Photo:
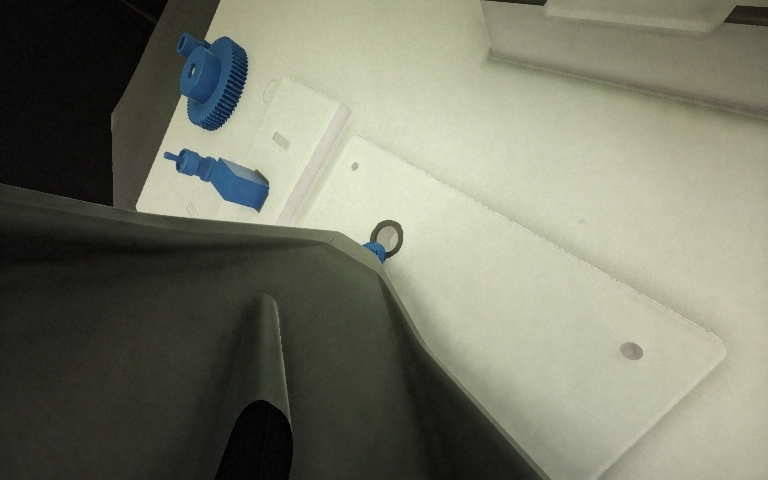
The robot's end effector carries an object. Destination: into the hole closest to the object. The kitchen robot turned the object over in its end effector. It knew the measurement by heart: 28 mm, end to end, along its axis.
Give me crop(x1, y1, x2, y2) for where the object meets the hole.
crop(330, 190, 440, 300)
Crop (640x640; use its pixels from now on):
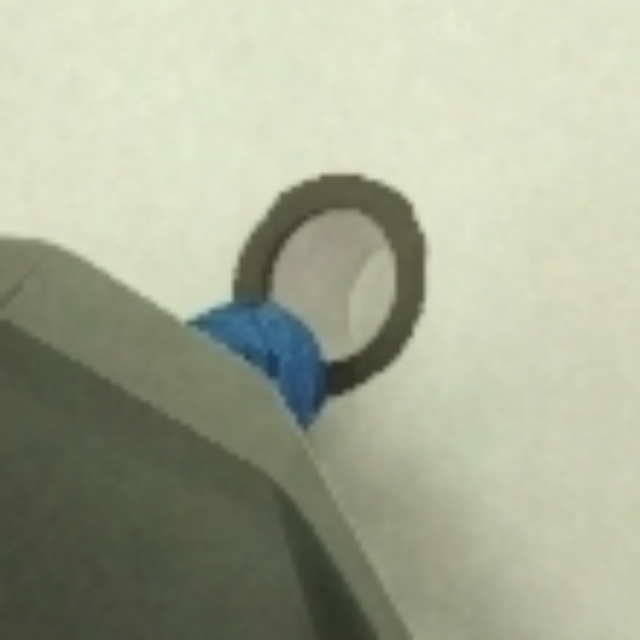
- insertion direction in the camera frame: [0.53, 0.15, 0.83]
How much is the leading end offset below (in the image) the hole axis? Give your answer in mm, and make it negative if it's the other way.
5.7
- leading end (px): (253, 374)
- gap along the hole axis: 4.5 mm
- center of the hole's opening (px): (327, 284)
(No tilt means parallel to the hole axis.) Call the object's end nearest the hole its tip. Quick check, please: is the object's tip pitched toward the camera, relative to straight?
No
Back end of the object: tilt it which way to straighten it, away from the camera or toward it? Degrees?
Away from the camera, 19°
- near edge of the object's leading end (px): (328, 385)
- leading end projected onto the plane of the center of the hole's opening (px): (298, 382)
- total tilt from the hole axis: 24°
